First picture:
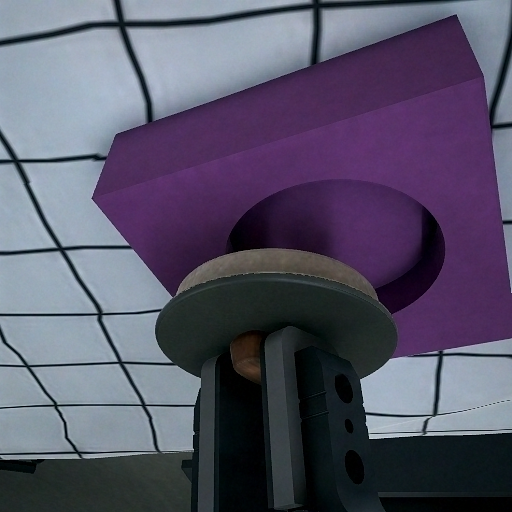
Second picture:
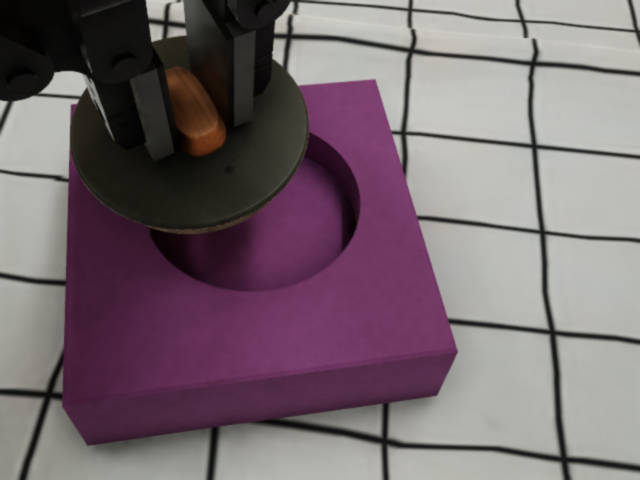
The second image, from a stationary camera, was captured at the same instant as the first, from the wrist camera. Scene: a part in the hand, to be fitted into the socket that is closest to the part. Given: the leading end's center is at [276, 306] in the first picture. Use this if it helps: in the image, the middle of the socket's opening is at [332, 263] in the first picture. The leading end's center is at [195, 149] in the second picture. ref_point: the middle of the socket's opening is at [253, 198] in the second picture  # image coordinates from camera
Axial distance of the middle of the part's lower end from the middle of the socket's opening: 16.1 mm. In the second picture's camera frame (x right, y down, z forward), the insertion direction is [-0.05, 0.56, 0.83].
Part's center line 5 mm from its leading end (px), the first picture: [275, 323]
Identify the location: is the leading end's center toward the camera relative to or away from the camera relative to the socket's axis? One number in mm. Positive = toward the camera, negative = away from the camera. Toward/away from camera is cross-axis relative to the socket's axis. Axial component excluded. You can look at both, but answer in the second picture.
-5.6
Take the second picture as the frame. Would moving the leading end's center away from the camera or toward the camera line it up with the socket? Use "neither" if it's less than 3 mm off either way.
Toward
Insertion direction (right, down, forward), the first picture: [0.05, -0.73, 0.68]
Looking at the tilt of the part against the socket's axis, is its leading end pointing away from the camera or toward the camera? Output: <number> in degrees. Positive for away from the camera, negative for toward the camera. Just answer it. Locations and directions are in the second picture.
6
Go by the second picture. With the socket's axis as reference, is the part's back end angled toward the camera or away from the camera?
Toward
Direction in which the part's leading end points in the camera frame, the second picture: [-0.03, 0.47, 0.88]
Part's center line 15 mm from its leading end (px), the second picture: [188, 114]
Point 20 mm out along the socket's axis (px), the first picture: [336, 321]
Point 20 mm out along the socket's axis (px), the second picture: [251, 151]
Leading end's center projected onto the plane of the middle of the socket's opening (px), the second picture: [201, 186]
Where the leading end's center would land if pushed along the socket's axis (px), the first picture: [277, 261]
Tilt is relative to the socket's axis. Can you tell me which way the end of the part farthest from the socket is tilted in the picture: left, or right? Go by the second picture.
Left
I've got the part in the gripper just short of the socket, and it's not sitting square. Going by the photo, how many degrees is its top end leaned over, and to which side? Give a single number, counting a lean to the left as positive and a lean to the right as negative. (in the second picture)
2°
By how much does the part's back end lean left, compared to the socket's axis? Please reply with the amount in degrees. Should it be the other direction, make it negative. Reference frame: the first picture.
0
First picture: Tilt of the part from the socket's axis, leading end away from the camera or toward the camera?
Toward
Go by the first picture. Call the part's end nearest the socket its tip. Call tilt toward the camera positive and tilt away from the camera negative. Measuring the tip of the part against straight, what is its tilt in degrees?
+6°
